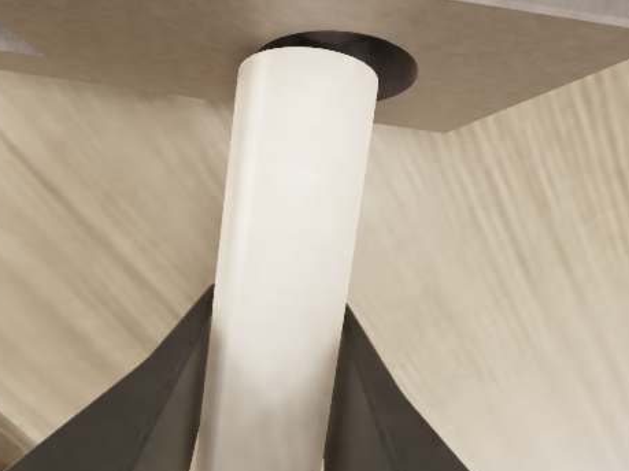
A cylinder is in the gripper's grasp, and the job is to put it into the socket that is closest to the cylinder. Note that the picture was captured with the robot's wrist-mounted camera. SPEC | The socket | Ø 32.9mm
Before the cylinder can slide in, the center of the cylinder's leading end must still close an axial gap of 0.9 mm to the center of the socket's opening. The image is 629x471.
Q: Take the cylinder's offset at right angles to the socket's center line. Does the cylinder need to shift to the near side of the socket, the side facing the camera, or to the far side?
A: near
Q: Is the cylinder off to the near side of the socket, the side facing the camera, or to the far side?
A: far
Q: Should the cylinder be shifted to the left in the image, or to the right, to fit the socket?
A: It should be shifted to the right.
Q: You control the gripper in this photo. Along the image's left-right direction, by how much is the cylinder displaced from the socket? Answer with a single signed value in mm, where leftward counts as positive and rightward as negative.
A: +4.8 mm
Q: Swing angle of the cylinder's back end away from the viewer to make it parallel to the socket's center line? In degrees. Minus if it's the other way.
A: 0
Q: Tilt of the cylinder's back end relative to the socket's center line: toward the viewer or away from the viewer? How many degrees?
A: 0°
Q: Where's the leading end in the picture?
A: (306, 82)
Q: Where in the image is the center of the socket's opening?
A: (331, 76)
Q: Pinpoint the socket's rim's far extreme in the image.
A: (324, 104)
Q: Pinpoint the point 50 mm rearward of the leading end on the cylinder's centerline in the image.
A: (277, 309)
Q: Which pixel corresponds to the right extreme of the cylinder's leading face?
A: (376, 87)
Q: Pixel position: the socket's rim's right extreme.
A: (413, 83)
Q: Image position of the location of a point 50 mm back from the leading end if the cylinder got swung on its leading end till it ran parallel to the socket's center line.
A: (276, 309)
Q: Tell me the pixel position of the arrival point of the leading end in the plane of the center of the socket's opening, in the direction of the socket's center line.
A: (307, 77)
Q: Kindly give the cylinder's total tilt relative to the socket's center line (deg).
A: 0°
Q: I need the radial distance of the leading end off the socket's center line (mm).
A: 5.1 mm
